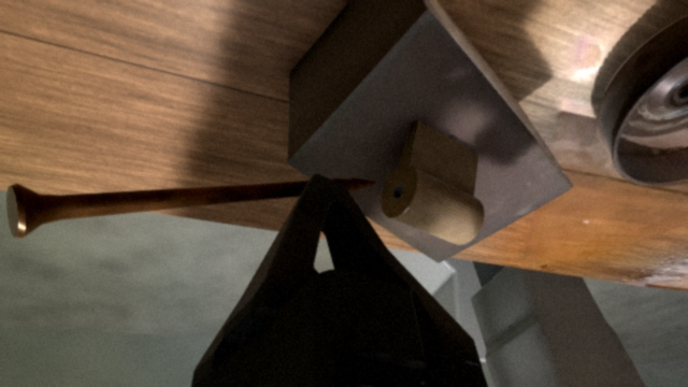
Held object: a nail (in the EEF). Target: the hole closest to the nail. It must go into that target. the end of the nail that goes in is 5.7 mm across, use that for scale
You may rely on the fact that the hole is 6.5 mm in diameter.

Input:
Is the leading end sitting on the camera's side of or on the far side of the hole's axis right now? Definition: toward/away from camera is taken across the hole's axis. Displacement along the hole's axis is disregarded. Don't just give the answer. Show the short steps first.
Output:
Leading end at [374, 182], hole at [398, 191]
Gap along the axis ≈ 12.2 mm
Pushed straight in, it lands at [395, 191]
Its miss has a component of 2.8 px away from the camera
Scale that way ≈ 1.2 px/mm
Offset = 2.8 / 1.2 = 2.3 mm
=> far side

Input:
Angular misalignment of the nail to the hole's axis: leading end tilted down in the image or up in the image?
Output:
up

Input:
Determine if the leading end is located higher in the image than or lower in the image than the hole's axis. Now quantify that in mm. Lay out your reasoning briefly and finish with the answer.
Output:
Leading end at [374, 182], hole at [398, 191]
Gap along the axis ≈ 12.2 mm
Pushed straight in, it lands at [395, 191]
Its miss has a component of 1.4 px down in the image
Scale that way ≈ 2.16 px/mm
Offset = 1.4 / 2.16 = 0.6 mm
=> 0.6 mm lower

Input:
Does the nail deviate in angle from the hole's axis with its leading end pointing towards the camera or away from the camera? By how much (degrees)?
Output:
25° away
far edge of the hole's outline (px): [394, 189]
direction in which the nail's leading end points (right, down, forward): [0.67, -0.07, 0.74]
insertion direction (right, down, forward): [0.83, 0.33, 0.45]
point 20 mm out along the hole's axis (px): [363, 176]
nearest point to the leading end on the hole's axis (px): [377, 182]
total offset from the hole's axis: 2.4 mm
